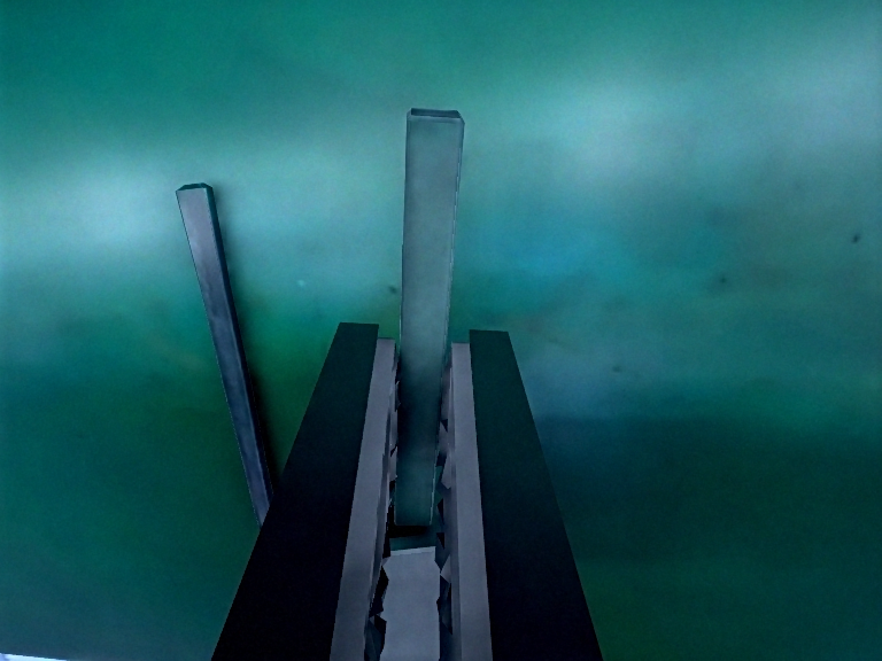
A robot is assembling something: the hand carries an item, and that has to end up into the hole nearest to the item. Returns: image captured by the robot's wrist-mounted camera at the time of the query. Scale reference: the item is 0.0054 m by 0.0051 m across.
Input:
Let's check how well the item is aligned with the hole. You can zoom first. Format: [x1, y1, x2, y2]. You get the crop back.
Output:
[210, 280, 510, 580]
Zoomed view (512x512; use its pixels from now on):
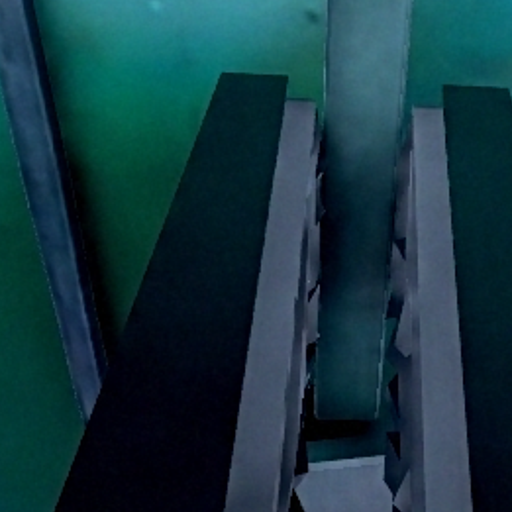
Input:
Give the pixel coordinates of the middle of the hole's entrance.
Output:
(325, 410)
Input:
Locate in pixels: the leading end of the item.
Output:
(346, 395)
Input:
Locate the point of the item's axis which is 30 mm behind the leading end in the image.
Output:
(364, 74)
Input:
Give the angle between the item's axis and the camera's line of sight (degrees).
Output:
41 degrees
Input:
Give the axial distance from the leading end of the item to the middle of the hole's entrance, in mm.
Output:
1.1 mm
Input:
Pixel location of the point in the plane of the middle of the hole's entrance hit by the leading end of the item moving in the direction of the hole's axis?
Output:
(348, 407)
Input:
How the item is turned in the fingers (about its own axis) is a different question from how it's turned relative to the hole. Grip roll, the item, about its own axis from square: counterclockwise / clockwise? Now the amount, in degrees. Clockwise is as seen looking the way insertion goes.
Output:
Counterclockwise, 2 degrees
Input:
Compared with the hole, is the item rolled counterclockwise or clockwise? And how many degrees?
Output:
Counterclockwise, 2 degrees
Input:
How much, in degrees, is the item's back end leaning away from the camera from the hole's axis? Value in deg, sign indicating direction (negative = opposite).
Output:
-16
